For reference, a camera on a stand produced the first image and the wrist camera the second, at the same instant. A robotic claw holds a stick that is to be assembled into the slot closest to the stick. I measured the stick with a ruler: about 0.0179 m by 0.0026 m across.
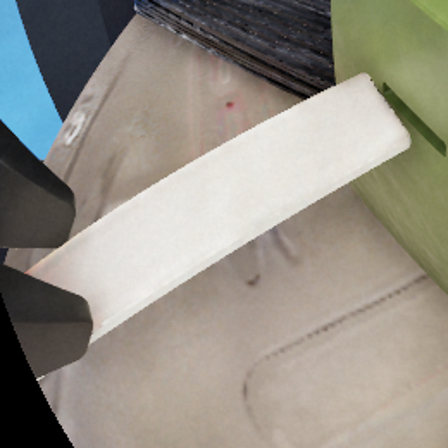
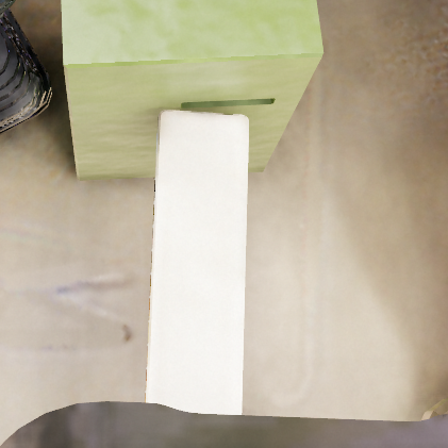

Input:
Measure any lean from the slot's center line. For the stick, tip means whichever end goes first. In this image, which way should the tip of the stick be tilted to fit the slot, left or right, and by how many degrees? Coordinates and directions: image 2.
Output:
Left, 7 degrees
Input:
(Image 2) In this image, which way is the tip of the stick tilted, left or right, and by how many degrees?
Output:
Right, 7 degrees
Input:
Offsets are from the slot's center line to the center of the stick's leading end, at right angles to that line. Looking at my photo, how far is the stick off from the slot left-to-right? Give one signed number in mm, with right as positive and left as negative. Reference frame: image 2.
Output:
-4.9 mm
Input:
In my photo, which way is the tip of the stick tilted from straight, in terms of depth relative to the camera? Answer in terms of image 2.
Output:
Toward the camera
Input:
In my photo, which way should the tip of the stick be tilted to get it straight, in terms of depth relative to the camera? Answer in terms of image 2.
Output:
Away from the camera
